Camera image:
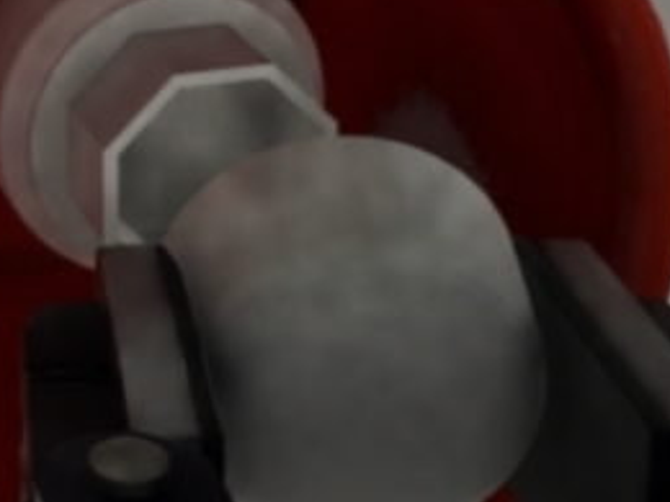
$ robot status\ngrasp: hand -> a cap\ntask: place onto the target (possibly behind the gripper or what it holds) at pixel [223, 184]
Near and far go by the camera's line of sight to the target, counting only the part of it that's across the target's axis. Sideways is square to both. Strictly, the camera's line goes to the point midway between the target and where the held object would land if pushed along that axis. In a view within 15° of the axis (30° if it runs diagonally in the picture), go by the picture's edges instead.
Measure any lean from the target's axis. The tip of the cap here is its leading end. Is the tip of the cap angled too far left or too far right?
Too far right

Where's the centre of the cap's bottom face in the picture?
[331, 296]

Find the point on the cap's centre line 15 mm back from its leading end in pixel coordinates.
[365, 404]

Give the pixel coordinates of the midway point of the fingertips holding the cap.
[326, 346]

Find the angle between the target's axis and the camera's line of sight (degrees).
33°

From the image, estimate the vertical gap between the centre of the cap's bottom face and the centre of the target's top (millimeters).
24.3 mm

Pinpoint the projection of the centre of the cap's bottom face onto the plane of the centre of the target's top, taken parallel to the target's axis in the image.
[227, 181]

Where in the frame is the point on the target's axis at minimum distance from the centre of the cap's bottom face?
[327, 300]

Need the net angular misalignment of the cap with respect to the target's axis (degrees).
15°
